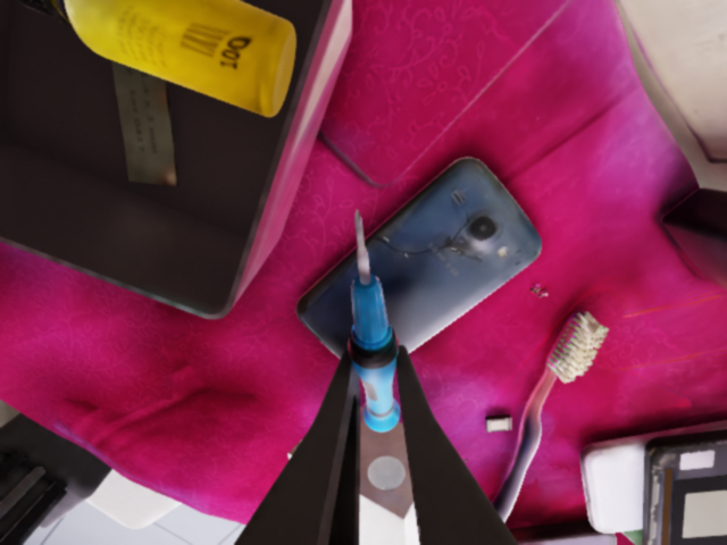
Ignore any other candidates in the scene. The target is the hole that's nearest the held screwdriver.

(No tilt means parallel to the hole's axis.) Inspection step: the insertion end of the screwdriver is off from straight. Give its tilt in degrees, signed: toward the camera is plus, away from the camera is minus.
-27°
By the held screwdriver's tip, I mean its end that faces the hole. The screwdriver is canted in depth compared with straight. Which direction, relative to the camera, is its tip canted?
Away from the camera
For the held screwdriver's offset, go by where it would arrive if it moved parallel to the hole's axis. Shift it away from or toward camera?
Toward
